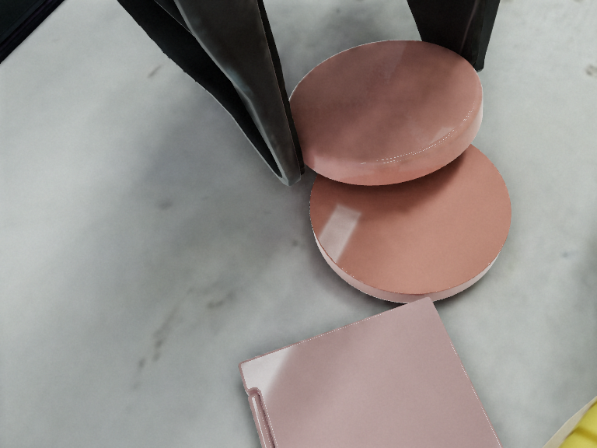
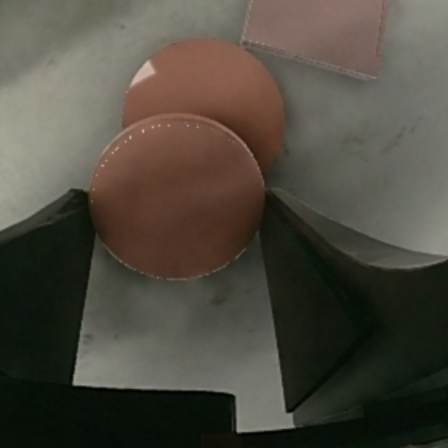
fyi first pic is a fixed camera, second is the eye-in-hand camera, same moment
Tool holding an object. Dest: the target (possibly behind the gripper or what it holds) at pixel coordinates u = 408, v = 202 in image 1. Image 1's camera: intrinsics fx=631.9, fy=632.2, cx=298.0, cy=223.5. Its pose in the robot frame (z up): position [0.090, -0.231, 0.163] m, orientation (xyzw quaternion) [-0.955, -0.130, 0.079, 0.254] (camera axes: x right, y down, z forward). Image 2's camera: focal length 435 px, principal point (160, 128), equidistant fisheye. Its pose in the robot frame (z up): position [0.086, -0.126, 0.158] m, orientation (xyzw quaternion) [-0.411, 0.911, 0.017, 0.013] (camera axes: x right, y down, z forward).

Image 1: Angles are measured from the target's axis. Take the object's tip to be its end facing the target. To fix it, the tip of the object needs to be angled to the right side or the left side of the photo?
It needs to be angled to the left side.
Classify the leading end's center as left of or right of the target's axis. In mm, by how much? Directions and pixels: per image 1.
9.1 mm left
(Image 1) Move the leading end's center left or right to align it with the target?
Right
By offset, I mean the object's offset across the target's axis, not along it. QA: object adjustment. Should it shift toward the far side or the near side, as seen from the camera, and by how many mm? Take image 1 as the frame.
Near side, 25.4 mm
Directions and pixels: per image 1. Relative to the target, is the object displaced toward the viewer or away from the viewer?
Away from the viewer
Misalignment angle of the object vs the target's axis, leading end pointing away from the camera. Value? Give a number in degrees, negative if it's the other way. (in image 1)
-9.7
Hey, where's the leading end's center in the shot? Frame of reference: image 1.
(383, 116)
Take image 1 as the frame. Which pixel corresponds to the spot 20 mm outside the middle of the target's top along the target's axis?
(413, 161)
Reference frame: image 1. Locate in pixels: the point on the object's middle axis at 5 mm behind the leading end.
(381, 103)
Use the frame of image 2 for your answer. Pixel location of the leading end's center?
(176, 196)
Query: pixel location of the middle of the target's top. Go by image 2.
(203, 119)
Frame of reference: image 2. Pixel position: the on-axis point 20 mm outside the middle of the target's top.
(208, 120)
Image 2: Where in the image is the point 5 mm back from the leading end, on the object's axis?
(176, 202)
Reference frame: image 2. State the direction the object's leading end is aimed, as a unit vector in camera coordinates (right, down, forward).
[0.02, -0.25, 0.97]
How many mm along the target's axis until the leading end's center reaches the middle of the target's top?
6.4 mm
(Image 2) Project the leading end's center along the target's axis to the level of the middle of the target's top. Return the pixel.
(176, 193)
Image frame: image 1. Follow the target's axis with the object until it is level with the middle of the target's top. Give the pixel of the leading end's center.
(383, 130)
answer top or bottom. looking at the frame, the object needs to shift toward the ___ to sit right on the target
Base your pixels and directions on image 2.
top
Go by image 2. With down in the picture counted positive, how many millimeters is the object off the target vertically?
25.4 mm
